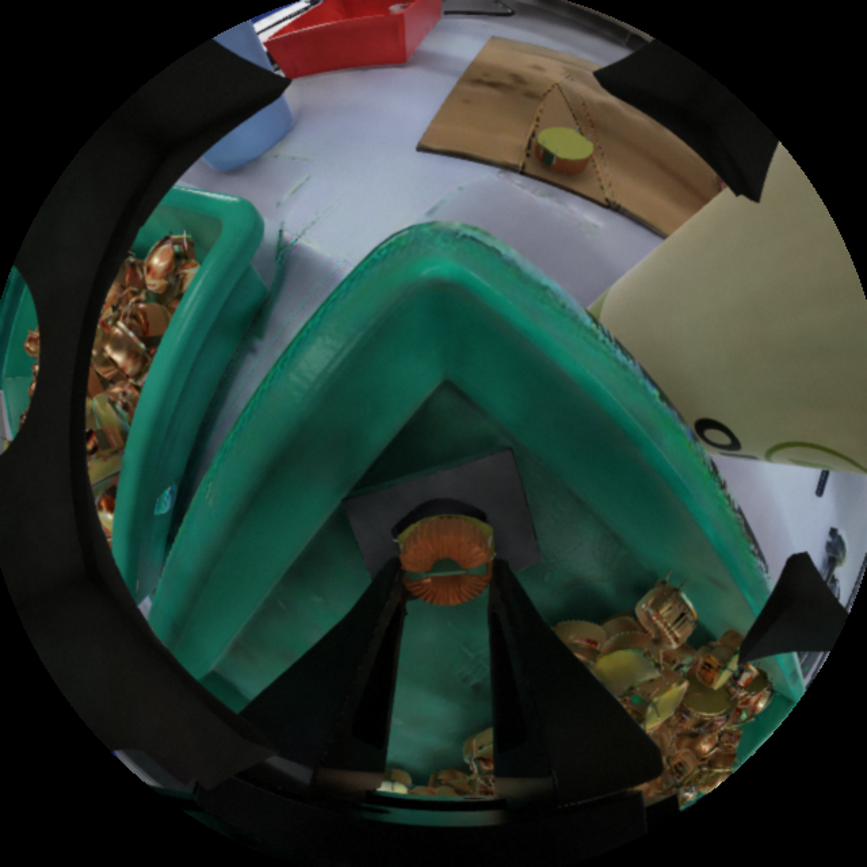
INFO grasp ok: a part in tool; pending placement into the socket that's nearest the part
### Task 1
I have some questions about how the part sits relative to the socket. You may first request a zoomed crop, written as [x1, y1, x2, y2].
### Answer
[350, 460, 570, 680]
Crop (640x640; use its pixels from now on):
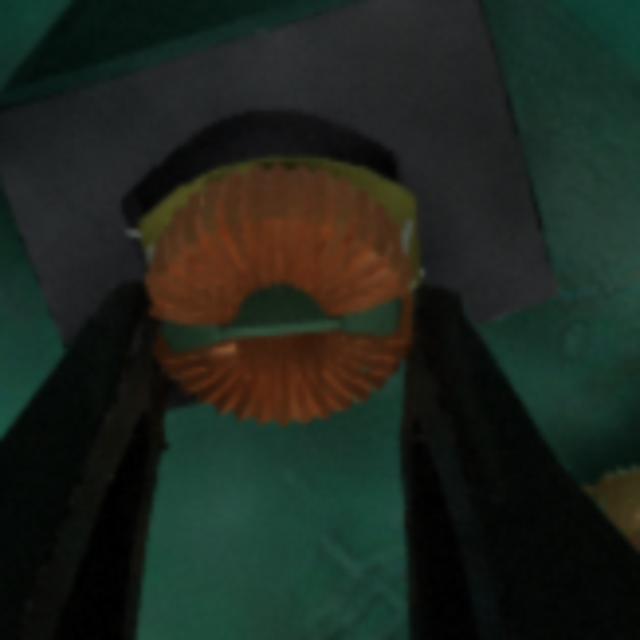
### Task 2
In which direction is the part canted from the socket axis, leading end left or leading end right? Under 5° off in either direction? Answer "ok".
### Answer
ok
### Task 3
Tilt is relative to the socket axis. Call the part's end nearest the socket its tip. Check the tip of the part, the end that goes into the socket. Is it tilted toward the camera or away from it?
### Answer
Toward the camera
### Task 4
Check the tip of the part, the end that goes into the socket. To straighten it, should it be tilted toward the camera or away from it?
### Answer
Away from it
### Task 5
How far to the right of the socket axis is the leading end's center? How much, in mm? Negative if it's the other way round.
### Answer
0.8
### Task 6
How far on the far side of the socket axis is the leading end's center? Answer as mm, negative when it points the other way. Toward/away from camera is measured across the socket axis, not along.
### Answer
2.2
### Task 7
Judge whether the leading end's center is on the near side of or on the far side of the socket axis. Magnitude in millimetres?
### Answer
Far side, 2.2 mm
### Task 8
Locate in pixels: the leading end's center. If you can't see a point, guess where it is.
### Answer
[280, 258]
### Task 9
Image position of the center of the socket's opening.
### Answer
[274, 228]
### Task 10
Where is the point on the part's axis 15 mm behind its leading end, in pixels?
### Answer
[275, 330]
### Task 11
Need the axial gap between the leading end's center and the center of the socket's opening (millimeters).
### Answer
4.4 mm
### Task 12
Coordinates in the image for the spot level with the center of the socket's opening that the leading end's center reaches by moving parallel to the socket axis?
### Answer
[280, 245]
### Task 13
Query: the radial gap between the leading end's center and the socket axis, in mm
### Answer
2.4 mm
